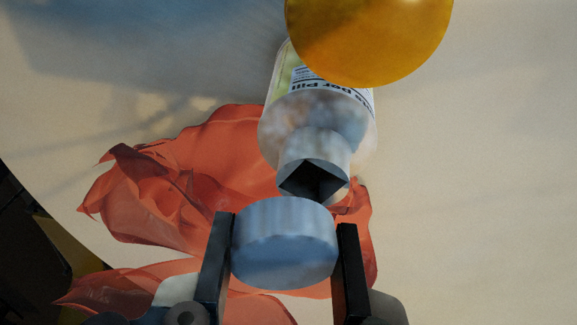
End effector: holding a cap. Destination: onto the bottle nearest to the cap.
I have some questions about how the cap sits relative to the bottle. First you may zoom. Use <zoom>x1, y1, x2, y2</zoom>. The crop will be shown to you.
<zoom>210, 110, 410, 310</zoom>
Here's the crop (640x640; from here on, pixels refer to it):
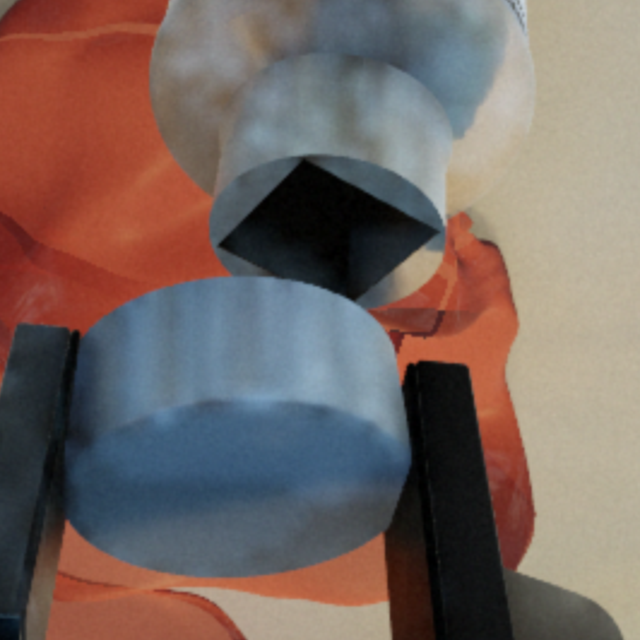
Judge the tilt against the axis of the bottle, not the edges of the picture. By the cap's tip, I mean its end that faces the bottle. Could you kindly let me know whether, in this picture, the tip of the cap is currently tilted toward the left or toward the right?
The tip is tilted toward the left.
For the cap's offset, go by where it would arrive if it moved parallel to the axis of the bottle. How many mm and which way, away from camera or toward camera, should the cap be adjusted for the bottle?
2.9 mm toward the camera.
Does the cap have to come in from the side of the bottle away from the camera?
Yes
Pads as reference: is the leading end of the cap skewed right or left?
Left
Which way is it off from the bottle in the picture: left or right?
Left
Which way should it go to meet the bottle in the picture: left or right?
Right
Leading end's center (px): (232, 381)
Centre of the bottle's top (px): (326, 238)
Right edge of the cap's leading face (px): (394, 378)
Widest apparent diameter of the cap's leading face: 329 px
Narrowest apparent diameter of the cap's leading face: 190 px
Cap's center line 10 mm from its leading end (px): (236, 454)
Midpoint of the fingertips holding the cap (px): (238, 396)
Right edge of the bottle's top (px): (445, 253)
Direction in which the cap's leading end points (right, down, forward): [-0.06, -0.71, 0.70]
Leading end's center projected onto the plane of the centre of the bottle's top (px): (252, 244)
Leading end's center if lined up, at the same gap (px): (313, 377)
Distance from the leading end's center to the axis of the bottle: 9.9 mm
